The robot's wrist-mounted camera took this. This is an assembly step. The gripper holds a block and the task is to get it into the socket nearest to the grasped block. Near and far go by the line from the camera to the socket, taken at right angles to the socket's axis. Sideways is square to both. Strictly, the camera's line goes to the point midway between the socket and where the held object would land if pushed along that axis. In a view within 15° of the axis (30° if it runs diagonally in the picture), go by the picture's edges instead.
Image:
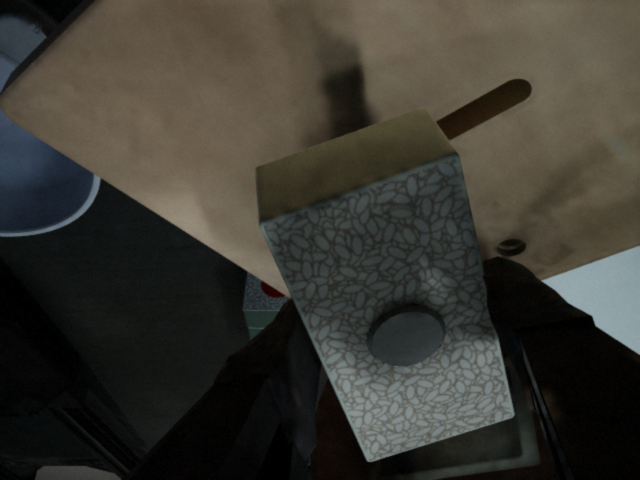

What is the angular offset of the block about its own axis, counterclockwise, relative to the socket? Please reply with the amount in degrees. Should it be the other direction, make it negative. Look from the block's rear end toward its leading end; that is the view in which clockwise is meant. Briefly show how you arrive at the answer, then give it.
Across its leading end, its midline runs from (359, 427) to (499, 382)
Matched to the socket, that would run from (358, 410) to (503, 399)
So it's rolled about 17° counterclockwise
Answer: 17

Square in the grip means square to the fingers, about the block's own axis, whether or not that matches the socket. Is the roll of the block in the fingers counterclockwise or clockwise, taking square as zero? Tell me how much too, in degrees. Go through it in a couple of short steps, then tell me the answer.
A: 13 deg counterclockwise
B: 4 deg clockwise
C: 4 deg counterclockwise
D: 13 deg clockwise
Across its leading end, its midline runs from (359, 427) to (499, 382)
Square in the fingers, that would run from (358, 414) to (503, 395)
So it's rolled about 13° counterclockwise
Answer: A

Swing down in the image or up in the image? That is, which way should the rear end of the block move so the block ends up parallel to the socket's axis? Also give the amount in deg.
Down, 19 deg
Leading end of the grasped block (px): (428, 405)
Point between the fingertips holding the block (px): (394, 286)
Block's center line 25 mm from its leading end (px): (404, 332)
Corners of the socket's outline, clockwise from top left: (379, 392), (509, 365), (522, 456), (381, 477)
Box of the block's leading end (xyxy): [351, 351, 516, 464]
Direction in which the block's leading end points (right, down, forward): [0.31, 0.78, 0.55]
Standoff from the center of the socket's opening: 10.4 mm
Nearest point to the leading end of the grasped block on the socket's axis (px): (427, 406)
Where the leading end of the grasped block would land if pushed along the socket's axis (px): (445, 420)
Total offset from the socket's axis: 0.4 mm
